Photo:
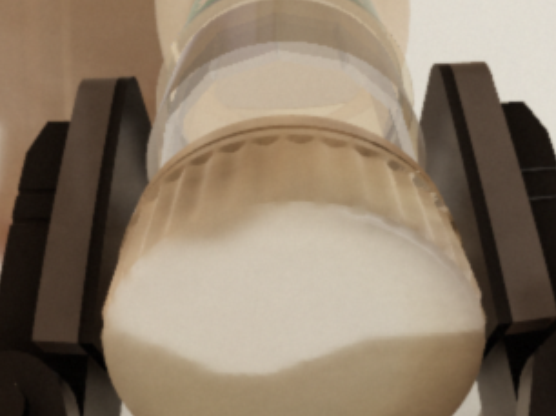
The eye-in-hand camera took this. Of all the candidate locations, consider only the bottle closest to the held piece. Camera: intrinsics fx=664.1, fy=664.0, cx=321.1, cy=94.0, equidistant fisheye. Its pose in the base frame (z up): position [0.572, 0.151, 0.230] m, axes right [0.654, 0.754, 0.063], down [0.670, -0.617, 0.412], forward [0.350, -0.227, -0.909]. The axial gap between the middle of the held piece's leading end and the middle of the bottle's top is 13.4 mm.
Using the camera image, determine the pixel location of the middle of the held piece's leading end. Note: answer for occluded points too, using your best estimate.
(292, 267)
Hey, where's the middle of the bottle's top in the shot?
(287, 171)
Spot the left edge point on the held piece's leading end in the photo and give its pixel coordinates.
(130, 269)
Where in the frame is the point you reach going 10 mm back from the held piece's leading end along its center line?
(293, 316)
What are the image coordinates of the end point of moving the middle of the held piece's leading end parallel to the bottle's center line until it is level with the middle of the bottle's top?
(289, 207)
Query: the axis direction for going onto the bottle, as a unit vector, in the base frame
[0.00, 0.00, -1.00]
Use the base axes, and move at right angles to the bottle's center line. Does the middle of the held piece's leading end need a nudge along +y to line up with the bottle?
Yes
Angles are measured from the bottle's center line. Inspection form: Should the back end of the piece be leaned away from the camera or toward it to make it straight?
The back end should be leaned 5° away from the camera.
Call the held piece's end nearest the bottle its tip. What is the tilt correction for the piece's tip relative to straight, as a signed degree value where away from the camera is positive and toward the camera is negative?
-5°
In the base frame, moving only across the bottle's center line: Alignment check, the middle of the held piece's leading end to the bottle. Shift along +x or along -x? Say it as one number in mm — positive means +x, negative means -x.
-4.6
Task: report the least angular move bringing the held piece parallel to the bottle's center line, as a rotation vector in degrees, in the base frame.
[3, 4, 0]
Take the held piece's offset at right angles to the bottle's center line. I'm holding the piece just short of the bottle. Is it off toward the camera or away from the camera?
It's off away from the camera.
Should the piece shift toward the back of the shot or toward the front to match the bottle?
Toward the front
